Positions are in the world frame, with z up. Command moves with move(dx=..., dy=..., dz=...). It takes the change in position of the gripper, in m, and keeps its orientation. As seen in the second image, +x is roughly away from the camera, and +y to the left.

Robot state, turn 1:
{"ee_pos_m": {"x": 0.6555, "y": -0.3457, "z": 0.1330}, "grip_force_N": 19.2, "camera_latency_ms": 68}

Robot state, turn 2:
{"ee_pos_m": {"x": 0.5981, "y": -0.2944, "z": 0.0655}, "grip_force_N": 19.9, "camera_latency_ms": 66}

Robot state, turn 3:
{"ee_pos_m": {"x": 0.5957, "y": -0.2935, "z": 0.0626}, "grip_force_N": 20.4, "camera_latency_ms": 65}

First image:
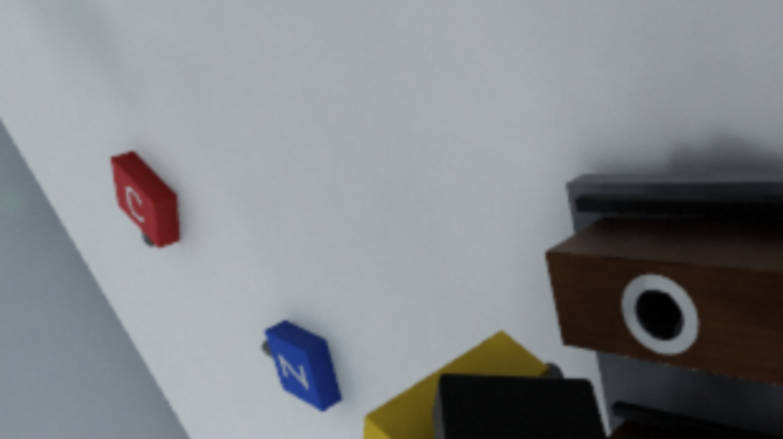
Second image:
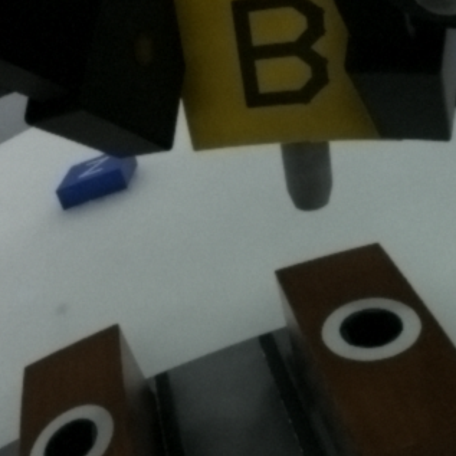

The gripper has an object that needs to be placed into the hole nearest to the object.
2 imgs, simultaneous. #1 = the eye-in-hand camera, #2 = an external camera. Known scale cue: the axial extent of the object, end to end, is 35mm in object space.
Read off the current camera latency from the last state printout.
65 ms

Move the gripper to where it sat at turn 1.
move(dx=0.0598, dy=-0.0522, dz=0.0704)

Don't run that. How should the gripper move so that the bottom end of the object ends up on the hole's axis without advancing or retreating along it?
move(dx=-0.0081, dy=-0.0064, dz=0.0000)

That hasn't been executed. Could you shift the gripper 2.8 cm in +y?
move(dx=0.0000, dy=0.0280, dz=0.0000)
